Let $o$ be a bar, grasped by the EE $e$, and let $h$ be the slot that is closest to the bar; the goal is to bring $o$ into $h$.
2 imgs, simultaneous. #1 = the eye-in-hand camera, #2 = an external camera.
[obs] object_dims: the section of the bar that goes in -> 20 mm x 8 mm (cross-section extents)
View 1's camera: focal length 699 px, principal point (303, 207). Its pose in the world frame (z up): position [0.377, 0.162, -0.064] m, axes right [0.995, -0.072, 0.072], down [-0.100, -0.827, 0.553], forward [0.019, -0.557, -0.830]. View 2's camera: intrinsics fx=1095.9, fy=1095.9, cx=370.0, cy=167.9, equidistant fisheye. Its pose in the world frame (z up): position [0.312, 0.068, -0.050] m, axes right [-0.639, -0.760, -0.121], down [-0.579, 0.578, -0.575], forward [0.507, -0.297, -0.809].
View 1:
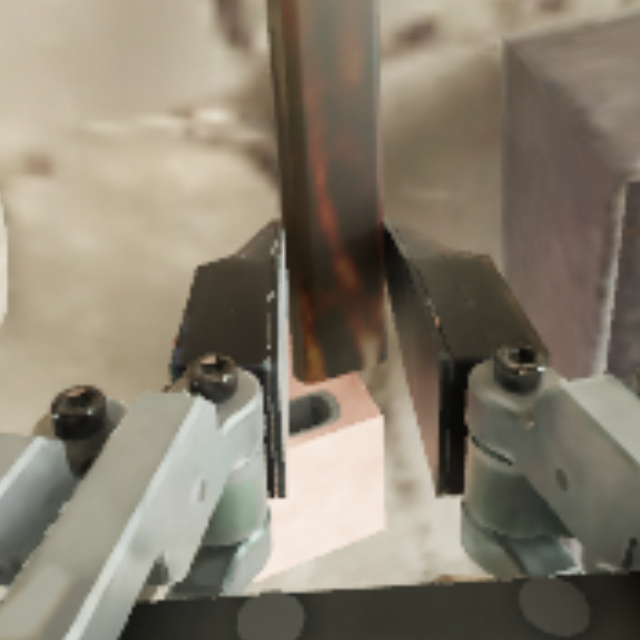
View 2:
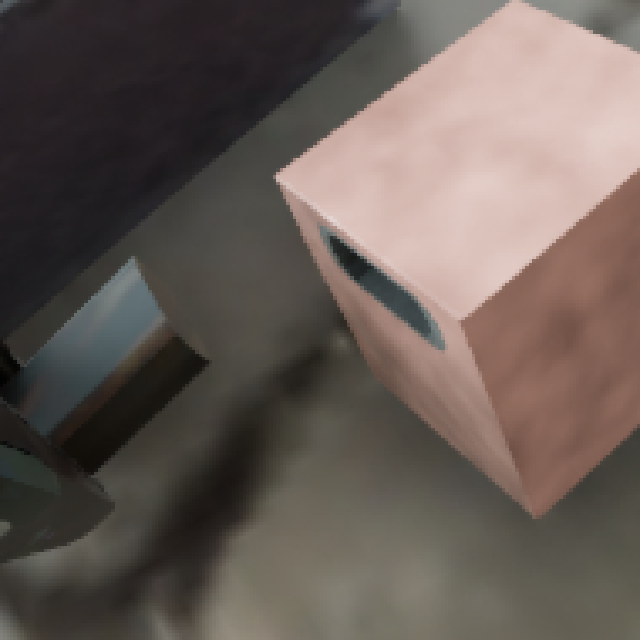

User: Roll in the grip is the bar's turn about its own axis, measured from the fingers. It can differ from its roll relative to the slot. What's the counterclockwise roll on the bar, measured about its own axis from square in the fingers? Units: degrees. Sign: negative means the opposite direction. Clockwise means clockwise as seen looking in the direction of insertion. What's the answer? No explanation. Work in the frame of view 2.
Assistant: 25

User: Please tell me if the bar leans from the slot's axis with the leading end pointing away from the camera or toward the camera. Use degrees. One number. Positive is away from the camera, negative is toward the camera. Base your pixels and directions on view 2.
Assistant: -14

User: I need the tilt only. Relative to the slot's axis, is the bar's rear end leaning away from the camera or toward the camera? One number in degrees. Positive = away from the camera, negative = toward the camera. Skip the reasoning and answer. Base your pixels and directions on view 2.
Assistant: 14

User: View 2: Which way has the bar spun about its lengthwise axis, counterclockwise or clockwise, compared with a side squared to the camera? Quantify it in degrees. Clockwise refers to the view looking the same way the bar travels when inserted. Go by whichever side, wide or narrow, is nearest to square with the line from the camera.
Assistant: clockwise, 35°

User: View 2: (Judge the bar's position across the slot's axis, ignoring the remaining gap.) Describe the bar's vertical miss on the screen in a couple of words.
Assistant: Too far up

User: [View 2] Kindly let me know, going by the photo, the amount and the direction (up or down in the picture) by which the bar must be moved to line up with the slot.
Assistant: Down, 13.5 mm

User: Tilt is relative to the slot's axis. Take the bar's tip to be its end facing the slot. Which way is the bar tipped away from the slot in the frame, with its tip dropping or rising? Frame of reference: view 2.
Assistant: rising

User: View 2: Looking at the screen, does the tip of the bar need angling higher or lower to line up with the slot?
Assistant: Lower
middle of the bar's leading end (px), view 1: (339, 364)
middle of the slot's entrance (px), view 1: (286, 419)
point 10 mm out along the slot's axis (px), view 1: (282, 389)
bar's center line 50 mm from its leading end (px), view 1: (328, 120)
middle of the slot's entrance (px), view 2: (379, 285)
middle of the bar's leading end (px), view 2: (171, 307)
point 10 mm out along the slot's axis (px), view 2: (316, 335)
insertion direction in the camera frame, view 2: [0.76, -0.58, 0.30]
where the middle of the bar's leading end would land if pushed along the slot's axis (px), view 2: (310, 201)
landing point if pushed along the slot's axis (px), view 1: (344, 434)
